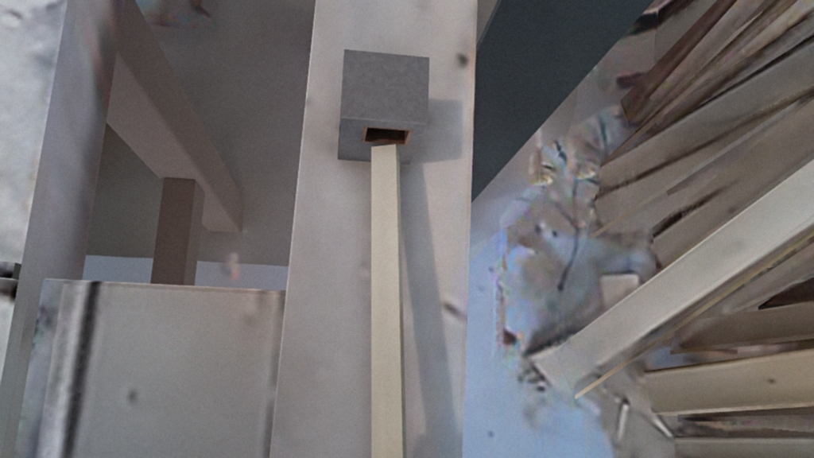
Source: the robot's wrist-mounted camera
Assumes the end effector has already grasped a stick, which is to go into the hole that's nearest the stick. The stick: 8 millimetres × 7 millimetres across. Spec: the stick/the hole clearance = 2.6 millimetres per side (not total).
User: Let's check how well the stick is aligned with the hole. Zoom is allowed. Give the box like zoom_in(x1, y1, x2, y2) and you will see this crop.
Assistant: zoom_in(290, 110, 450, 270)
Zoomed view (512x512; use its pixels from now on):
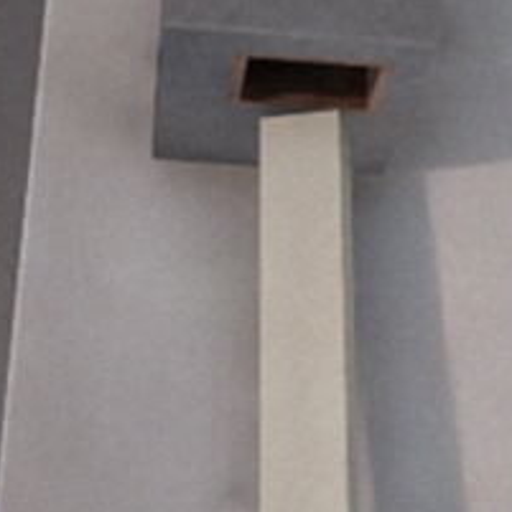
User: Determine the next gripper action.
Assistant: Tilt the stick's rear end 2.7 degrees to the left and 14.0 degrees away from the viewer, pivoting on its leading end. Twist it 15.9 degrees clockwise, as seen from its rear end. Move the stick 5 mm toward the viewer. Then slide it straight in.
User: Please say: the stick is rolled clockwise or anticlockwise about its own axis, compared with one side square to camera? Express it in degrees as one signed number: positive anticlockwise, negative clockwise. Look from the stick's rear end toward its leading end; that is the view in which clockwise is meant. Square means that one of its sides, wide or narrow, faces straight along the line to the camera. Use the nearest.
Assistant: 9.7
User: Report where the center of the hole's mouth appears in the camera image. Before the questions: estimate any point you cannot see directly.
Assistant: [309, 84]
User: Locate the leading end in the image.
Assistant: [305, 133]
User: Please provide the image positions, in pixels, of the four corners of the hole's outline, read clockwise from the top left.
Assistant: [247, 56], [382, 67], [366, 110], [239, 100]
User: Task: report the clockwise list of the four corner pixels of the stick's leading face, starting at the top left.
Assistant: [260, 118], [338, 110], [349, 147], [273, 155]
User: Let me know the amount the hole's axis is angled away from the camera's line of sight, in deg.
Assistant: 69.1
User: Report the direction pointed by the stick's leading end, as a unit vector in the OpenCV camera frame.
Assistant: [-0.03, -0.90, 0.44]
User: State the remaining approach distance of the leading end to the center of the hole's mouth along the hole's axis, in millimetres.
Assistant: 3 mm
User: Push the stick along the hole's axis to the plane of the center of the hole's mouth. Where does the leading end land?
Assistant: [306, 102]
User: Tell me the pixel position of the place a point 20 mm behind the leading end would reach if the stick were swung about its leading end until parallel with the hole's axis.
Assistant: [297, 322]
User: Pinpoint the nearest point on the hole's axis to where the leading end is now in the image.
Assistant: [307, 115]
